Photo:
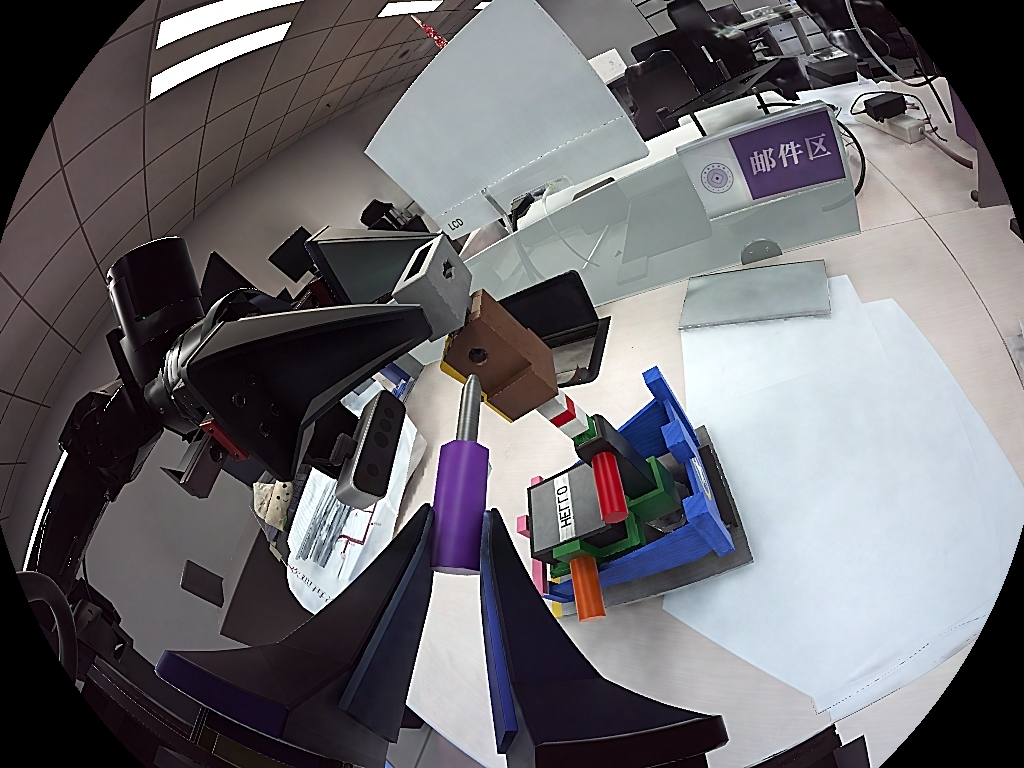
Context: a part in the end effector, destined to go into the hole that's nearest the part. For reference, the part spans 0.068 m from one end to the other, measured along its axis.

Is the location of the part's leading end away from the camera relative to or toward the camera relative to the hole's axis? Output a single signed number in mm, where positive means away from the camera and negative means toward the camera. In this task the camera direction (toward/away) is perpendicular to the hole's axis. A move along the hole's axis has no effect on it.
-4.5
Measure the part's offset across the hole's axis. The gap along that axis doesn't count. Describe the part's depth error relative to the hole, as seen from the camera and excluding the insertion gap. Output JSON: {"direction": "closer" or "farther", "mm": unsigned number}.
{"direction": "closer", "mm": 4.5}
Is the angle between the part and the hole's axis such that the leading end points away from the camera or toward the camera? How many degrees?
10° toward
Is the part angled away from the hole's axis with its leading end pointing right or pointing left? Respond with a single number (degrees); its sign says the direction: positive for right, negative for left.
+1
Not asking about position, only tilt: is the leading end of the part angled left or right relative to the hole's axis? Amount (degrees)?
1° right
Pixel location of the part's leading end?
[473, 377]
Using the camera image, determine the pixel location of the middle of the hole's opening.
[477, 356]
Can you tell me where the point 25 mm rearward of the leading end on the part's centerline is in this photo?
[466, 437]
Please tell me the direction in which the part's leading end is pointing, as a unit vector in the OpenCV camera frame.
[0.02, -0.79, 0.61]
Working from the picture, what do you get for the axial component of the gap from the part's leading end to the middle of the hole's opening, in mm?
18.1
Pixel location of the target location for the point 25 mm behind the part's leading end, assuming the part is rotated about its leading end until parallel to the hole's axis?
[468, 429]
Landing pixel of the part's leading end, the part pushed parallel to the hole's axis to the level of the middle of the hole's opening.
[476, 347]
